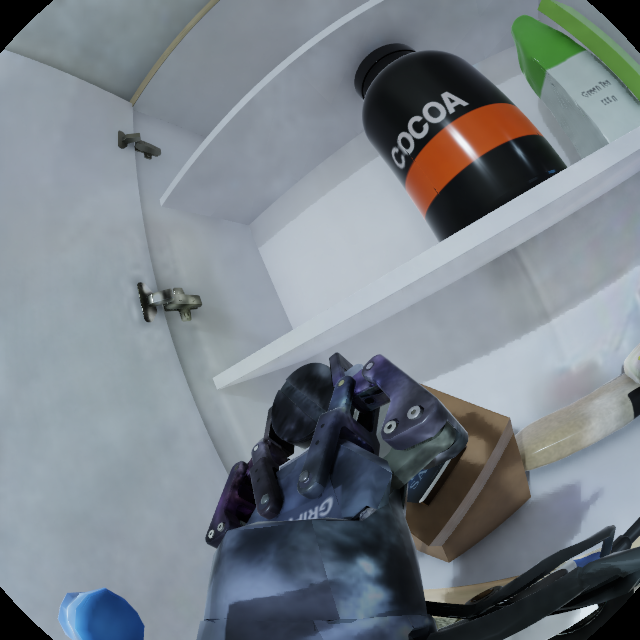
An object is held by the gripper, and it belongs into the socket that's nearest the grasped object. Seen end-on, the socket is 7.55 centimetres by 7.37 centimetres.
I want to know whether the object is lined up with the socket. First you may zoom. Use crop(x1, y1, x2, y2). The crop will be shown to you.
crop(270, 290, 530, 550)
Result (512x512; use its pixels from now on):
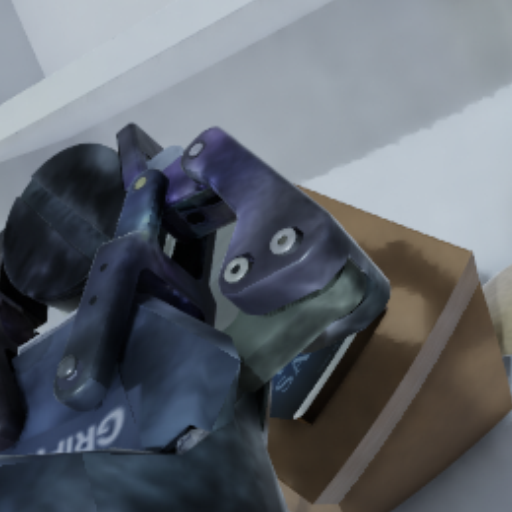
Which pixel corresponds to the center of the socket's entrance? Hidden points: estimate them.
(296, 335)
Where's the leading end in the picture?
(286, 330)
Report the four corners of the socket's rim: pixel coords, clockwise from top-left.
(282, 252), (391, 304), (309, 428), (209, 357)
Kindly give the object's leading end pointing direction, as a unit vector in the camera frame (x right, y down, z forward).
[0.65, 0.56, 0.52]
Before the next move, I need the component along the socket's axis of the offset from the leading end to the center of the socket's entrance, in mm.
5.8
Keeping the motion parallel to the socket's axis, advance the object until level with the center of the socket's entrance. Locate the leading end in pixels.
(289, 333)
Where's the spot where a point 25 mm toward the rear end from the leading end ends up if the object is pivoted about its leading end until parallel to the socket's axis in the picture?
(268, 316)
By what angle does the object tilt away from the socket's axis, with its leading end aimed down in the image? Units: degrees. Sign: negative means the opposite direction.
-3
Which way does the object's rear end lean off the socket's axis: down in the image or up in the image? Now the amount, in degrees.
3° down
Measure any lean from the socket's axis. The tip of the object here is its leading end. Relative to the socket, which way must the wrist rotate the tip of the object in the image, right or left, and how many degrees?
Left, 3 degrees
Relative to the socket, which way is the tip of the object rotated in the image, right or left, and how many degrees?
Right, 3 degrees
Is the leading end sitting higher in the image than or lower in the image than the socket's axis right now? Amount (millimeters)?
2.5 mm higher
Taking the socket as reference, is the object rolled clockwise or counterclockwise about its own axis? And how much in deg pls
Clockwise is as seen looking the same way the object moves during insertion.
1° clockwise
